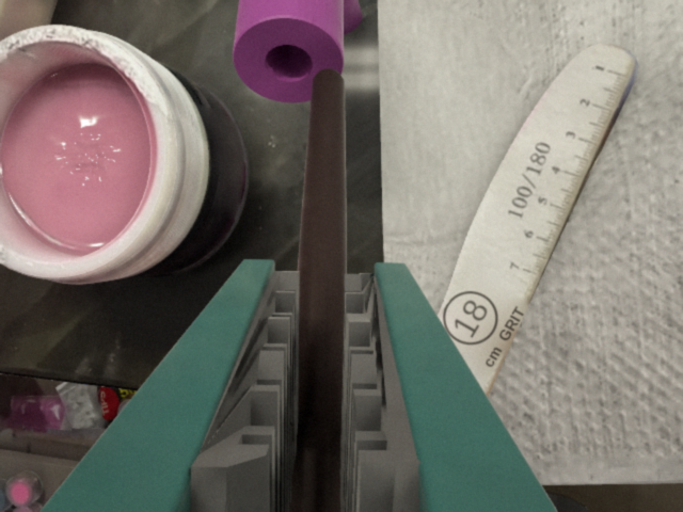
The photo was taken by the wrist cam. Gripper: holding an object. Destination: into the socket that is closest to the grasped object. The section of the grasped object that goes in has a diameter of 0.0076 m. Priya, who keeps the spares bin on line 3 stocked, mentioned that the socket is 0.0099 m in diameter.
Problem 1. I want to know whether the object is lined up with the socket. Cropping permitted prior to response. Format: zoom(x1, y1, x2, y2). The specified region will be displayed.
zoom(220, 0, 460, 240)
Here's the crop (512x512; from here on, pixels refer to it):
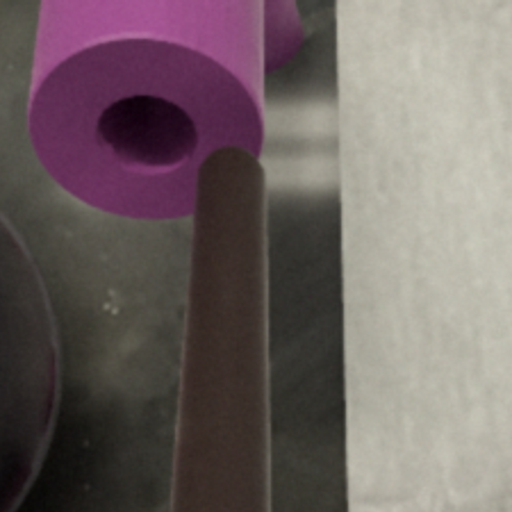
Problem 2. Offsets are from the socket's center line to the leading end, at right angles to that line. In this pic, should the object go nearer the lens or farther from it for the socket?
Farther
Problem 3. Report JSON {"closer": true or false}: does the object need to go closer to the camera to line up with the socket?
{"closer": false}
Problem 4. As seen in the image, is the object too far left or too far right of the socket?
Too far right
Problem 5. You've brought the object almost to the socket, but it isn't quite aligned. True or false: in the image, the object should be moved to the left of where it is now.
True
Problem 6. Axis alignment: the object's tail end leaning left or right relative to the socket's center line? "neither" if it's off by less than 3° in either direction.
neither
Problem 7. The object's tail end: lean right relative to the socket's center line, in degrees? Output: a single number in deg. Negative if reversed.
-1.2
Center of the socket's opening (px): (146, 136)
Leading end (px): (231, 163)
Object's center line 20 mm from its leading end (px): (226, 329)
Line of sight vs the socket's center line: 42.6°
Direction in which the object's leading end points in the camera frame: [0.01, -0.87, 0.49]
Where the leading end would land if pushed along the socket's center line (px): (232, 121)
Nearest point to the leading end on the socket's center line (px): (144, 178)
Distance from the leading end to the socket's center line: 8.6 mm
